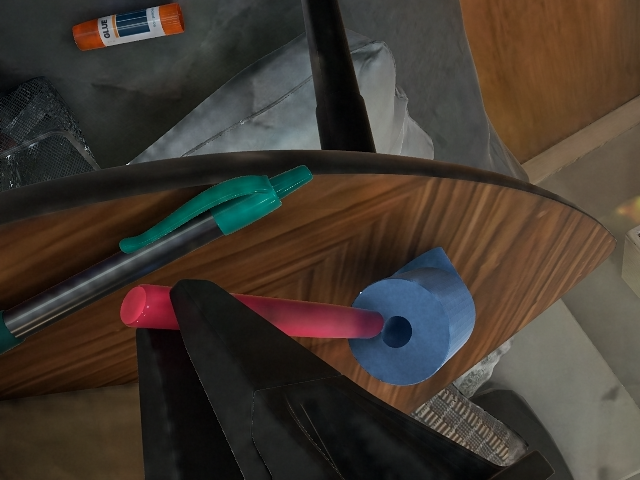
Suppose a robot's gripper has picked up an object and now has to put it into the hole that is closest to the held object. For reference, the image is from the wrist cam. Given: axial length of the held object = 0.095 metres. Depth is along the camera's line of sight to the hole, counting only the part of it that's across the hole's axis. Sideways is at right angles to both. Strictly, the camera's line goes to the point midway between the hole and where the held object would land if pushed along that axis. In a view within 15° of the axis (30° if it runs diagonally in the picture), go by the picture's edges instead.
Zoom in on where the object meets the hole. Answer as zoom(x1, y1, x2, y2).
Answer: zoom(300, 240, 430, 370)
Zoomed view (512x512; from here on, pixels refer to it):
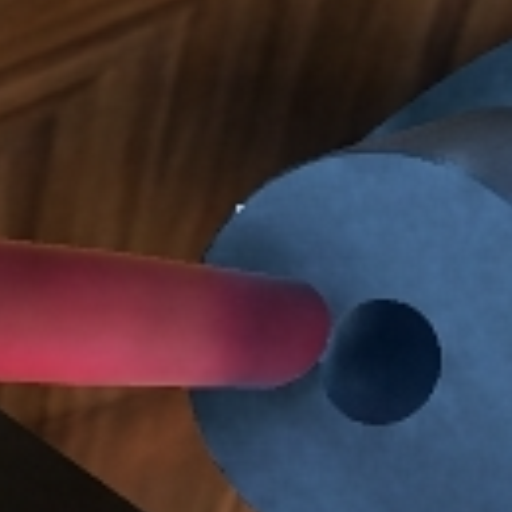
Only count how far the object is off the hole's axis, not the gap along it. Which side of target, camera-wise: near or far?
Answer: Far.
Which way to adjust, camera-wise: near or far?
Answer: Near.
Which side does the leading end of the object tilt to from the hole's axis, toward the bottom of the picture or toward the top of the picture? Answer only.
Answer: Down
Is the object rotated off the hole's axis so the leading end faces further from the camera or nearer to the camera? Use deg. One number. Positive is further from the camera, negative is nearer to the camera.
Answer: -6
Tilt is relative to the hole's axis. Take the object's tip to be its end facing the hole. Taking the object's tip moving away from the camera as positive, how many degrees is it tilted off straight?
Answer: -6°
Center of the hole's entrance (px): (380, 362)
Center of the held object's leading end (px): (297, 330)
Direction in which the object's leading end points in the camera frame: [0.60, 0.15, 0.79]
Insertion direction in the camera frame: [0.40, -0.04, 0.91]
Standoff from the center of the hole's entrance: 1.7 mm
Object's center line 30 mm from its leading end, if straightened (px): (162, 398)
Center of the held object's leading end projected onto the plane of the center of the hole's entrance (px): (304, 326)
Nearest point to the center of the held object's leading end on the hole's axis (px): (373, 366)
